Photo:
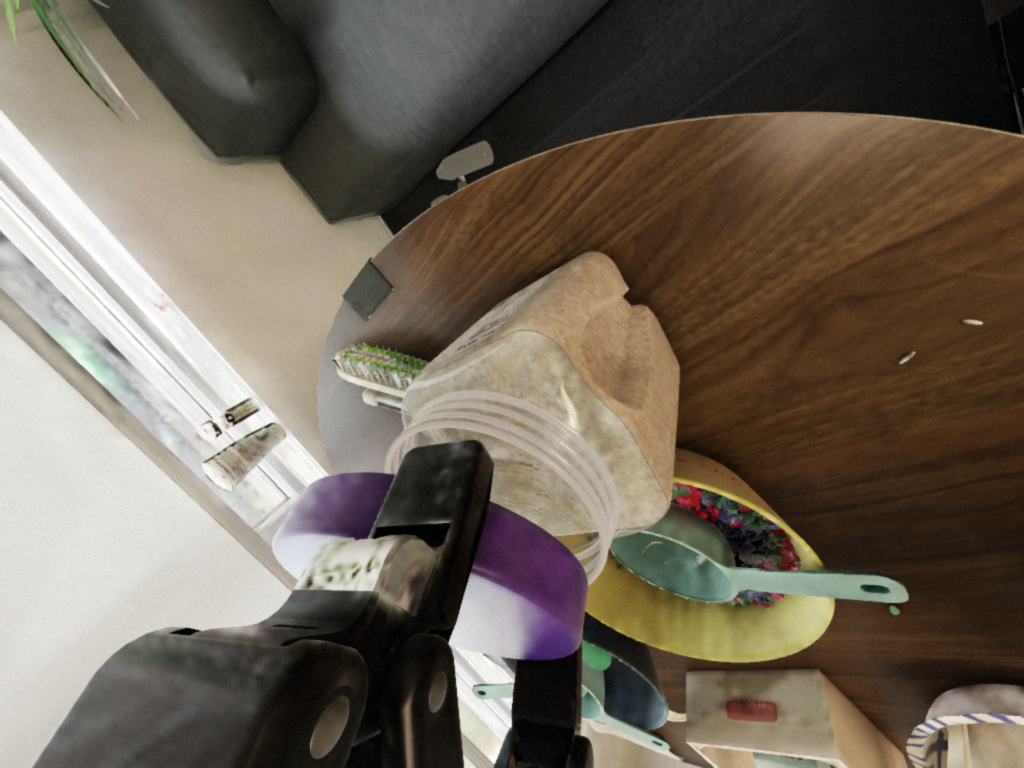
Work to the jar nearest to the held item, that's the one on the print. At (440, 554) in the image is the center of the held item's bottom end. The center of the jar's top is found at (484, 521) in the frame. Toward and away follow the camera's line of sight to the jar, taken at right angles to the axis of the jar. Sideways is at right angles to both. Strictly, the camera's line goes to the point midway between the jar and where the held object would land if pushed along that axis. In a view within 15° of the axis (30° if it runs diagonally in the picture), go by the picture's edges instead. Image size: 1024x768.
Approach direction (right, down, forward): [0.37, -0.51, 0.77]
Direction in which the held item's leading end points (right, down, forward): [0.23, -0.68, 0.70]
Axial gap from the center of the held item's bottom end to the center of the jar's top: 17.6 mm
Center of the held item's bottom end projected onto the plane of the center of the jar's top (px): (465, 513)
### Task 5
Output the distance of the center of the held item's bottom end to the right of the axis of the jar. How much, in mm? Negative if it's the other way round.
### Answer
-7.4
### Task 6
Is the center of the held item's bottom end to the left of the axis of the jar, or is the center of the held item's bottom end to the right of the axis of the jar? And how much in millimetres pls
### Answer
Left, 7.4 mm
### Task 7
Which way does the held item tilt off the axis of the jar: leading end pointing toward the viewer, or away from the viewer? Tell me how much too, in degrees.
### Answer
Toward, 7°
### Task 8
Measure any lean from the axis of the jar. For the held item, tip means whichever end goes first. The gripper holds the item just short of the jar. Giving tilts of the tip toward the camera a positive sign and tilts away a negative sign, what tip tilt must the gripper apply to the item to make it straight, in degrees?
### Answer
-7°
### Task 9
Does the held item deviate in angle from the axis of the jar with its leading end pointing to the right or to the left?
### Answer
Left
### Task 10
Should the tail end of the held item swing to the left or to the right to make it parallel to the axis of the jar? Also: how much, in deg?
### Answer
Left, 12°
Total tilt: 13°
